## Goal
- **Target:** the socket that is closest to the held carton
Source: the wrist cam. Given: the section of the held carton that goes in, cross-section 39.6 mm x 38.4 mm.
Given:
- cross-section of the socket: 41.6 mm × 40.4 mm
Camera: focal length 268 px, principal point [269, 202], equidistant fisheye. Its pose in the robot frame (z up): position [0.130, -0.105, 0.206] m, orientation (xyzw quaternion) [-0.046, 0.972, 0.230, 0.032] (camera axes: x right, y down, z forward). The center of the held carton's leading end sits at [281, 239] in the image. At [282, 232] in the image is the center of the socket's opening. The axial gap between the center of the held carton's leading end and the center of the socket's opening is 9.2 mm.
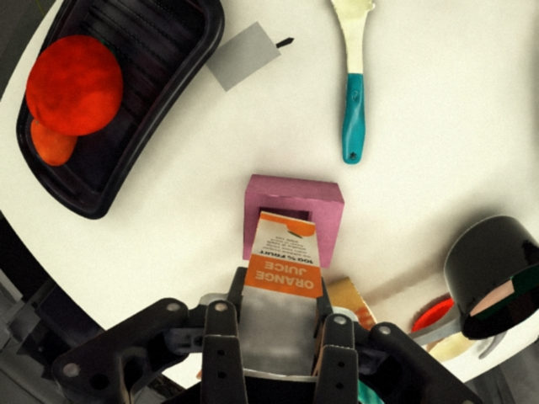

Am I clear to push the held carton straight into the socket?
Not yet. Roll the held carton 8° counterclockwise, as seen from its rear end. Then slide it straight in.
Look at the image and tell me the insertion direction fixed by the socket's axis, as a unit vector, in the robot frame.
[0.00, 0.00, -1.00]
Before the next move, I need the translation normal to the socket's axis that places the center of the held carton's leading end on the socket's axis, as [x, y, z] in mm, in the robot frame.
[0.0, 0.2, 0.0]
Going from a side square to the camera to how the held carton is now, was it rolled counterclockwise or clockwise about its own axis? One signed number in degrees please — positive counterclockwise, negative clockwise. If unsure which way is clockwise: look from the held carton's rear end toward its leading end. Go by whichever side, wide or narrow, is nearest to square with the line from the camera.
-10
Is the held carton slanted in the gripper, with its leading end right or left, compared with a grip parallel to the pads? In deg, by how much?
right, 1°
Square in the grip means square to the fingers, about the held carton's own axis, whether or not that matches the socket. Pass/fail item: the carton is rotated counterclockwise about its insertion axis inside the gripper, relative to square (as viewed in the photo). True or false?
False
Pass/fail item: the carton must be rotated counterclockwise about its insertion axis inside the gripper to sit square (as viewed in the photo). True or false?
True
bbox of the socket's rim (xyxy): [254, 205, 312, 257]
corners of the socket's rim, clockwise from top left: [256, 205], [312, 211], [304, 257], [254, 251]
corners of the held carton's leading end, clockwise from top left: [260, 210], [314, 222], [299, 265], [250, 254]
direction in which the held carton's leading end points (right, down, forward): [0.09, -0.45, 0.89]
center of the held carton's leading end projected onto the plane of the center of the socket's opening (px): [282, 232]
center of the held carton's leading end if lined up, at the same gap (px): [281, 239]
